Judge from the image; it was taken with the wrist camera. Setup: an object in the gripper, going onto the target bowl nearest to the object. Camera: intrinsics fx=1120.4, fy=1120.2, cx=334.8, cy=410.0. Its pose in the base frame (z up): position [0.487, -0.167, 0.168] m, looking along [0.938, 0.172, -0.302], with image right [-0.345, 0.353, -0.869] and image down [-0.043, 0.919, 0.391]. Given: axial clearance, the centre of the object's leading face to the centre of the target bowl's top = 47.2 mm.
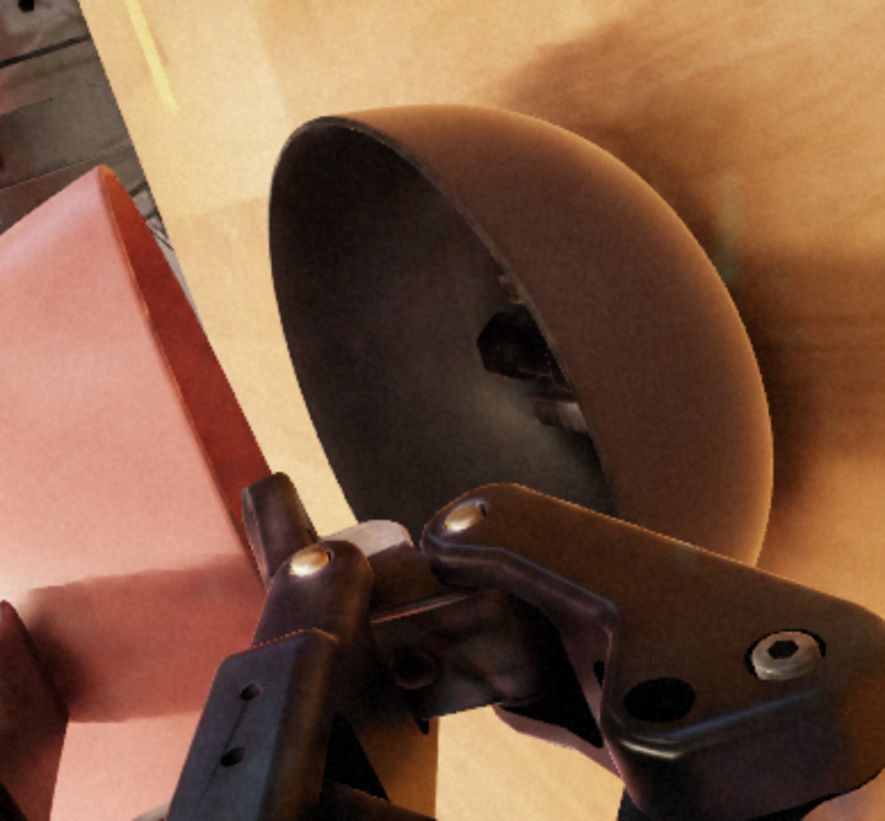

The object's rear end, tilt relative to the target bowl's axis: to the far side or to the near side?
far side
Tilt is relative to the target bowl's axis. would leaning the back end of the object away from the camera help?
no
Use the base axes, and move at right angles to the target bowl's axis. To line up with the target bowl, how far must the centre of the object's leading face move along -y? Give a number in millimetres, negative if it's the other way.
-4.9
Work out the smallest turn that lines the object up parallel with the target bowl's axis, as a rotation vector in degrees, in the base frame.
[3, -16, 0]
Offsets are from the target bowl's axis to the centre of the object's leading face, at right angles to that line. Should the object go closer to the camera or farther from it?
Farther
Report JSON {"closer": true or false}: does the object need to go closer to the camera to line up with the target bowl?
{"closer": false}
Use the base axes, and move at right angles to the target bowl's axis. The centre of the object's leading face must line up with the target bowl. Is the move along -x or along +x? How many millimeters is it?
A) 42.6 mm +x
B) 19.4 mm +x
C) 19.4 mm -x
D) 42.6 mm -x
B
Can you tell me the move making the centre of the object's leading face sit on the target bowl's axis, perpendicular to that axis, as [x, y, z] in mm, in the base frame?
[19.4, 4.9, 0.0]
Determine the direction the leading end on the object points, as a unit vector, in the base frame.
[-0.27, -0.05, -0.96]
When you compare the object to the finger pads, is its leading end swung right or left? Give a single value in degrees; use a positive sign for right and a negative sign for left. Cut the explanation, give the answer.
88
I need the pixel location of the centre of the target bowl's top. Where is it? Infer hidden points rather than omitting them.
(420, 444)
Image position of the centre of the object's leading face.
(272, 514)
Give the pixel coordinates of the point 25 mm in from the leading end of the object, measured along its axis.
(172, 560)
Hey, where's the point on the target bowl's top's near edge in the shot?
(570, 374)
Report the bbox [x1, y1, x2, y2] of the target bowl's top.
[267, 118, 644, 752]
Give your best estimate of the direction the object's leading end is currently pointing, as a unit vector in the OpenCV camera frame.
[0.91, -0.41, 0.03]
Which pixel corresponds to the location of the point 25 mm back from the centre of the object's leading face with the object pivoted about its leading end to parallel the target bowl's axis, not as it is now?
(172, 561)
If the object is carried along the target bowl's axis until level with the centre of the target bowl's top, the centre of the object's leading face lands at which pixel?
(447, 431)
